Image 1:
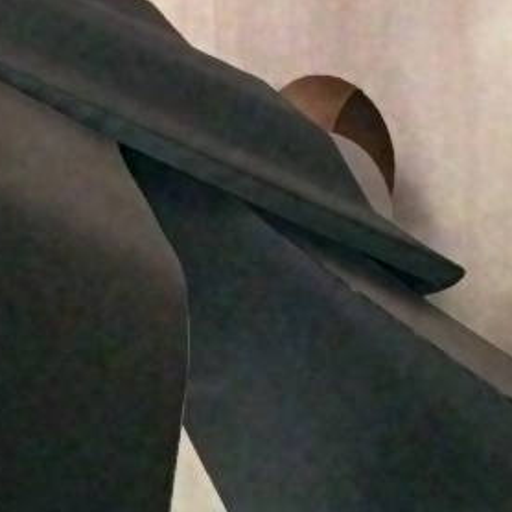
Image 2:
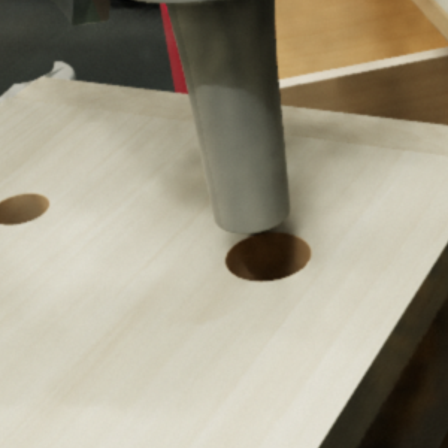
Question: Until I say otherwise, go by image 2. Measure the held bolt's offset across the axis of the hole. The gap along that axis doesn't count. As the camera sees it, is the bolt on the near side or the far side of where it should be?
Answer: the far side

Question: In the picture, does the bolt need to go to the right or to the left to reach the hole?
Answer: It needs to go to the right.
